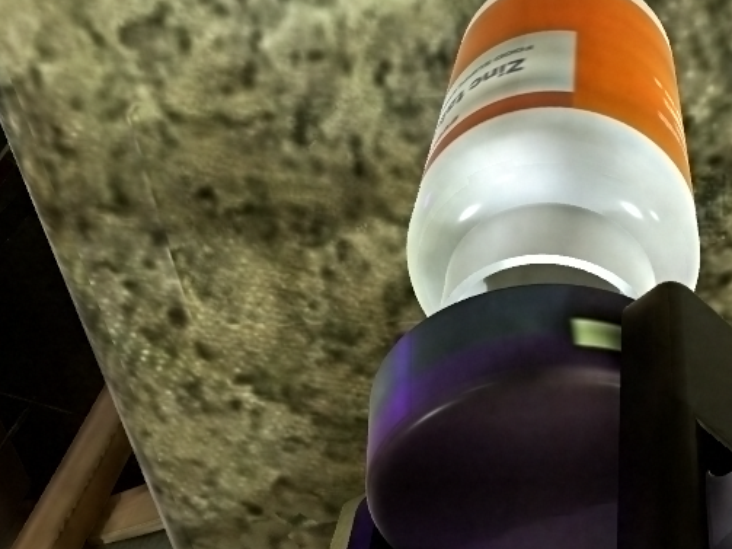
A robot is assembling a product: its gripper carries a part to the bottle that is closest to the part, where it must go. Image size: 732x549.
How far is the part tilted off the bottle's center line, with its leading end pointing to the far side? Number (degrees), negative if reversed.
-6
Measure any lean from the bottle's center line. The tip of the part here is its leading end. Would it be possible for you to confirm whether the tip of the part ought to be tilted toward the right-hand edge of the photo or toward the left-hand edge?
It ought to be tilted toward the right-hand edge.
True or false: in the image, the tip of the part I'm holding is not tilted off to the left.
False
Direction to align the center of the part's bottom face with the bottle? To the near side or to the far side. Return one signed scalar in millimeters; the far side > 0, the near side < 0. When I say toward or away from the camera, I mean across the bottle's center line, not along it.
16.2
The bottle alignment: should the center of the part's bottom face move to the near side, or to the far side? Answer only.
Far side
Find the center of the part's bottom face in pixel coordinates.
[537, 402]
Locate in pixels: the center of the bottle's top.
[545, 346]
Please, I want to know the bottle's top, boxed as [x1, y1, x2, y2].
[435, 255, 658, 428]
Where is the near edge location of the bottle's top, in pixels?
[552, 253]
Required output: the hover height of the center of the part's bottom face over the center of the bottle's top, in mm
29.7 mm
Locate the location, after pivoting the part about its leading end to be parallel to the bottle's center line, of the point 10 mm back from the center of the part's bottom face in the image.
[532, 464]
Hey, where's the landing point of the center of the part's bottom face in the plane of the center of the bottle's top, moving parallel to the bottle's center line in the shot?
[547, 258]
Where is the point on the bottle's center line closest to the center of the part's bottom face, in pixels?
[535, 497]
